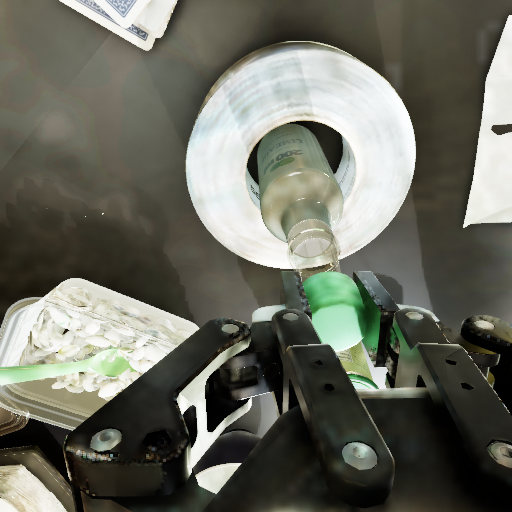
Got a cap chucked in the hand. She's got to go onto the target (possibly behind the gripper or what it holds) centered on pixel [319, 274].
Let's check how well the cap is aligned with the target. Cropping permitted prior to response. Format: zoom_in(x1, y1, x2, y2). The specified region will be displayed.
zoom_in(220, 220, 370, 370)
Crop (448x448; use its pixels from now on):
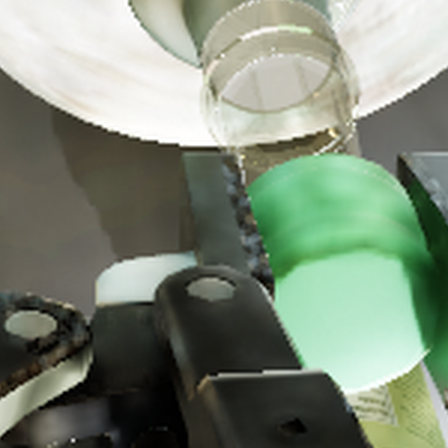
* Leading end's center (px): (318, 230)
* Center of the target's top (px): (296, 163)
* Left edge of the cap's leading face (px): (227, 252)
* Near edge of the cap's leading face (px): (299, 155)
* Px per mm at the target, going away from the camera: 5.4
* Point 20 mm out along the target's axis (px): (318, 249)
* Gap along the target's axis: 20 mm
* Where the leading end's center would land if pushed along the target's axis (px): (296, 145)
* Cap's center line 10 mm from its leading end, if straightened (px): (331, 279)
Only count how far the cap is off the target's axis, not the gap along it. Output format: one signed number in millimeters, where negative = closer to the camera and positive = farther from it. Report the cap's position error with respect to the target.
-3
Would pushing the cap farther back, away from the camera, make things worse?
No
